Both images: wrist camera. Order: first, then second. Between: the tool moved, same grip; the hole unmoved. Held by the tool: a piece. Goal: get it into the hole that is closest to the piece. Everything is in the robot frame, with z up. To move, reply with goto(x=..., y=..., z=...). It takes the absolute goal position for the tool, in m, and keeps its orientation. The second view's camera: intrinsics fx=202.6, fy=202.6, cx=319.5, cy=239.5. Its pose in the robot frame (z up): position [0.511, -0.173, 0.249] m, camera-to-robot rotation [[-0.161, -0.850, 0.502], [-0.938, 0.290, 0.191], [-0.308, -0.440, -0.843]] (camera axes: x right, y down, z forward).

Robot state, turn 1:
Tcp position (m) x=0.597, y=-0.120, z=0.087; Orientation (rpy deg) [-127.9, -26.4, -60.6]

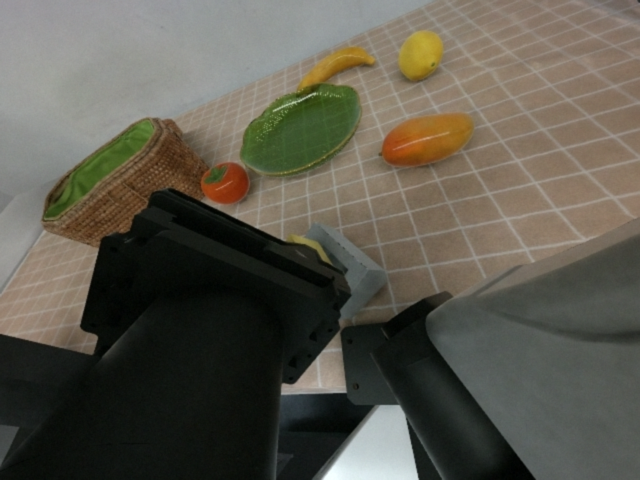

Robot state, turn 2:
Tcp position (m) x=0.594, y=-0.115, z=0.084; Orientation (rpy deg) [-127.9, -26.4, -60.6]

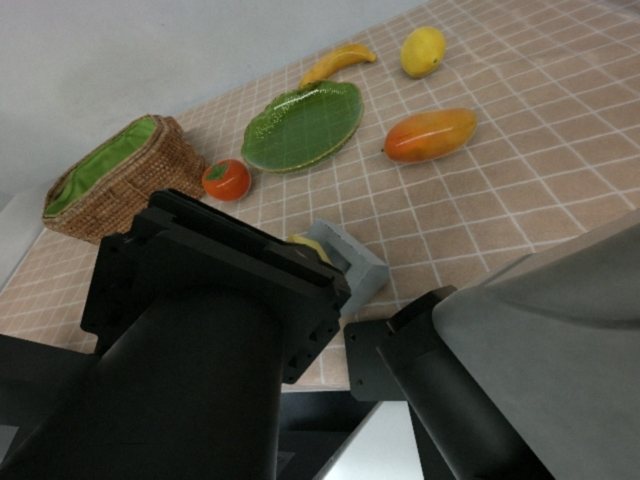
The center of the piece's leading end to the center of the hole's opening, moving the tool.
goto(x=0.593, y=-0.125, z=0.074)
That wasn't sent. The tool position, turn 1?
x=0.597, y=-0.120, z=0.087
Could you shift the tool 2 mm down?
goto(x=0.594, y=-0.115, z=0.082)
